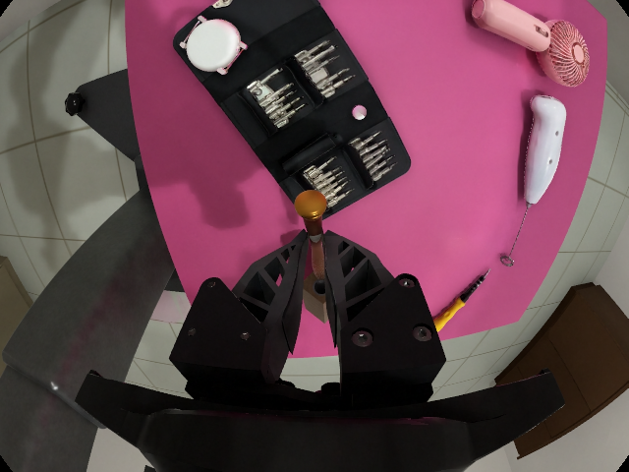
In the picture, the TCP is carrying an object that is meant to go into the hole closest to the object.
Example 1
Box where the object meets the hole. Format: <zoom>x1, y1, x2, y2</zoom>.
<zoom>270, 230, 370, 330</zoom>
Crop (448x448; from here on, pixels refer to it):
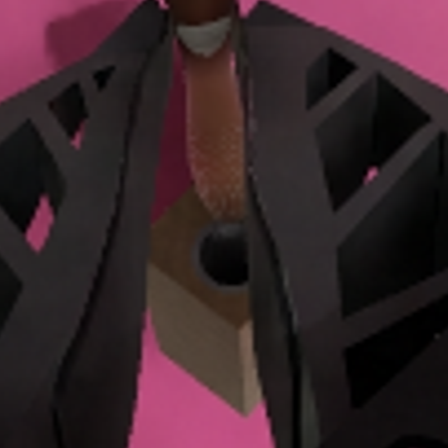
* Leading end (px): (229, 207)
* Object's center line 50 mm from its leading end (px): (209, 80)
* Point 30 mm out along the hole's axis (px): (227, 178)
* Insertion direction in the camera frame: [0.05, 0.55, 0.83]
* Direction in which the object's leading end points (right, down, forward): [0.07, 0.46, 0.88]
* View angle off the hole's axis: 22°
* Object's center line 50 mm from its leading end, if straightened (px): (216, 46)
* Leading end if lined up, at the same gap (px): (231, 233)
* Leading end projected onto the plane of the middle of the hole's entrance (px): (230, 229)
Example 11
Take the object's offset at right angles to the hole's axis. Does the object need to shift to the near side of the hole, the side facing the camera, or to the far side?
near
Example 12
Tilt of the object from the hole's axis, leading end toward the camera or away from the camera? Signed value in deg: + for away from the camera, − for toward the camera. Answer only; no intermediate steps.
6
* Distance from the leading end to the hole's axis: 4.7 mm
